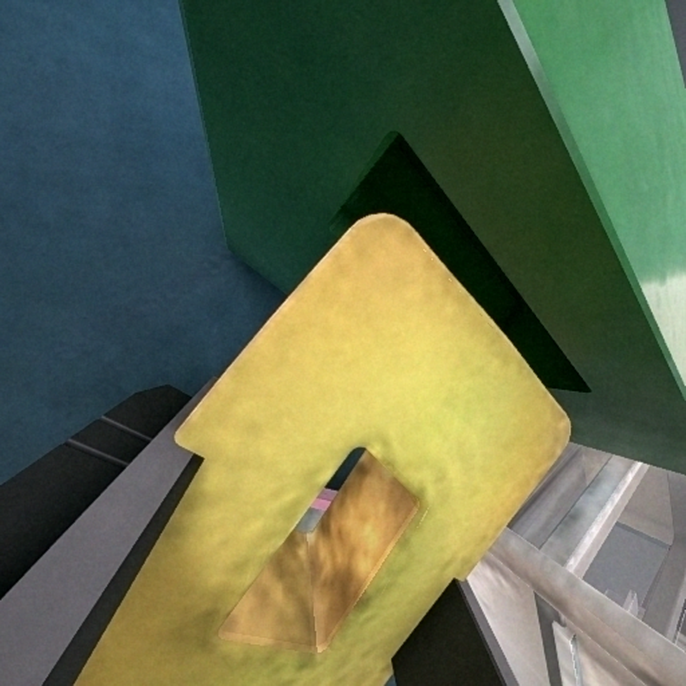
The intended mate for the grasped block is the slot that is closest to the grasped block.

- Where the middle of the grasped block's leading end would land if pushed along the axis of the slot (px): (463, 316)
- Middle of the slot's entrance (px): (459, 310)
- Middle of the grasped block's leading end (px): (458, 327)
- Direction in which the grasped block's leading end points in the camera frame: [0.62, -0.79, 0.02]
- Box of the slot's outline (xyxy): [325, 123, 594, 393]
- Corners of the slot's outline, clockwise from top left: (393, 123), (594, 393), (484, 379), (325, 226)
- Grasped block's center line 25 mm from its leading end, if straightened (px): (414, 423)
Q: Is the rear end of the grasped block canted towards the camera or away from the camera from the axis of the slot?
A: Away
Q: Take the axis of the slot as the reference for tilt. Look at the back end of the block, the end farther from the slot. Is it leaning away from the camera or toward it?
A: Away
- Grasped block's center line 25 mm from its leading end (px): (394, 410)
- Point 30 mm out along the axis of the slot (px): (404, 425)
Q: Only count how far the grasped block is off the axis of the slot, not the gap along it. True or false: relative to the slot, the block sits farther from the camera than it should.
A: True
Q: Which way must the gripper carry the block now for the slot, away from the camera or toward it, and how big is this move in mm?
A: Toward the camera, 1.8 mm.
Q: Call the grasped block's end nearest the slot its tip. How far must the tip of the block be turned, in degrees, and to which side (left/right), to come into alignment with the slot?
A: 11.3 degrees, left
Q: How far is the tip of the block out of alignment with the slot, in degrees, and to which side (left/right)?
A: 11.3 degrees, right
